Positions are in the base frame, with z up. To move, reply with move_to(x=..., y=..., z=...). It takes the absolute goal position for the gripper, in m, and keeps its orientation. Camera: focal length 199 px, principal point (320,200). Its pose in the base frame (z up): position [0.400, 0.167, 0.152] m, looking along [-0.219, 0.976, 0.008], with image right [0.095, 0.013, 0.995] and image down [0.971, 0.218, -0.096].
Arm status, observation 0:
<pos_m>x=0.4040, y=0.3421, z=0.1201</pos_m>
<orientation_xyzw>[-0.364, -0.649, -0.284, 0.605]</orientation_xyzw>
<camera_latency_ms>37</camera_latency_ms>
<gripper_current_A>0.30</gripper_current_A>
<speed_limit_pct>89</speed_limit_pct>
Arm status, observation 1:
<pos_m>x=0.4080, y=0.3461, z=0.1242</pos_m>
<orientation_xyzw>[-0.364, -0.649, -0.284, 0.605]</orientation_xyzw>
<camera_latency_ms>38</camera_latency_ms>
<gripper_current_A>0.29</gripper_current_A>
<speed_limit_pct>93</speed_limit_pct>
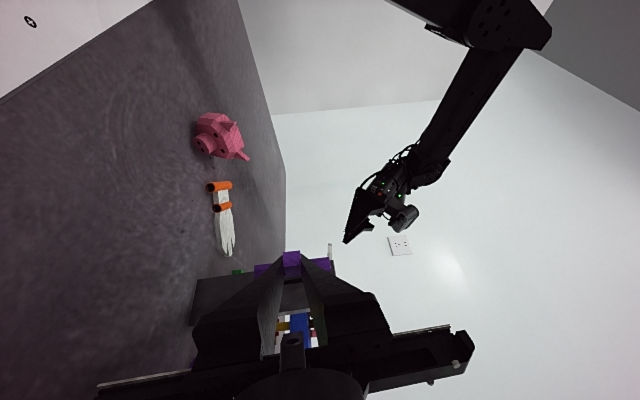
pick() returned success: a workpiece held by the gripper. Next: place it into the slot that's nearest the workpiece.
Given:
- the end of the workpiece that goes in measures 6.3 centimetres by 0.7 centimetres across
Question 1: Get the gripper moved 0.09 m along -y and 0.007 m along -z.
move_to(x=0.4080, y=0.2561, z=0.1172)

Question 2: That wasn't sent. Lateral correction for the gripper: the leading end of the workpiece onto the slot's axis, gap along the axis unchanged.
move_to(x=0.4060, y=0.3469, z=0.1167)
